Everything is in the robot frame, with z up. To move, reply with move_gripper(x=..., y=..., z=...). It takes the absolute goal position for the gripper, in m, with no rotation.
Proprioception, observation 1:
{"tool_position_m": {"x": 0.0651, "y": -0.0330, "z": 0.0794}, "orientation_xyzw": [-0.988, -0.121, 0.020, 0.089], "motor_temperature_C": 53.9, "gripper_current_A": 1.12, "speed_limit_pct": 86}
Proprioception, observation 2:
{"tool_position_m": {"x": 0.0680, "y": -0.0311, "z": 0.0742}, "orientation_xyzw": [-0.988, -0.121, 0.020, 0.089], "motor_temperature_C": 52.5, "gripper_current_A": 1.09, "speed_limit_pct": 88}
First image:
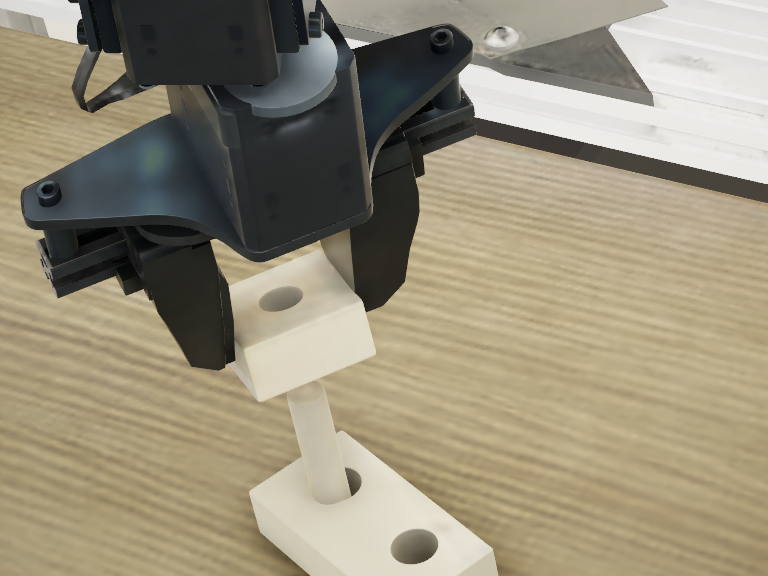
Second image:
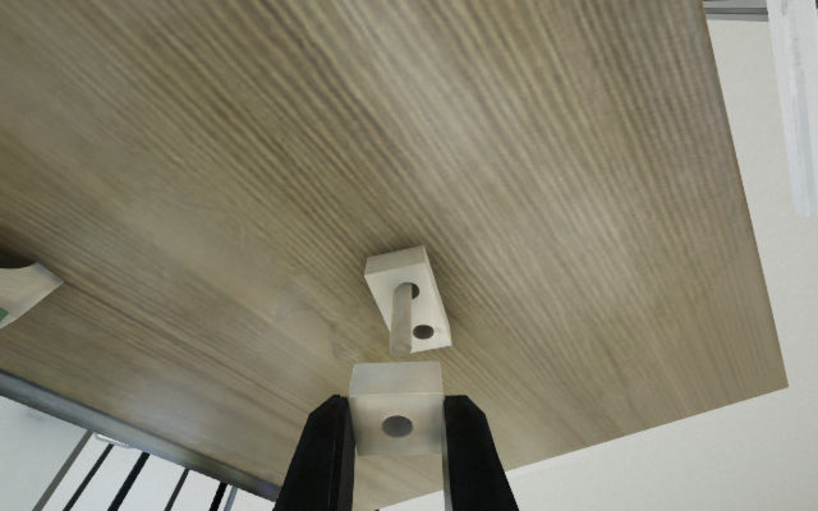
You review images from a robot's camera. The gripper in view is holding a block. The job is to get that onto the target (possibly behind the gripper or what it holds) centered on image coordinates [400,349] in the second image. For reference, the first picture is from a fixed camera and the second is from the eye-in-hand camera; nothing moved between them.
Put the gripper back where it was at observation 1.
move_gripper(x=0.0651, y=-0.0330, z=0.0794)

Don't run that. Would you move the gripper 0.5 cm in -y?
move_gripper(x=0.0680, y=-0.0361, z=0.0742)

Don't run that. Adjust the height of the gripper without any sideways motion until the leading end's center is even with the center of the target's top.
move_gripper(x=0.0680, y=-0.0311, z=0.0580)
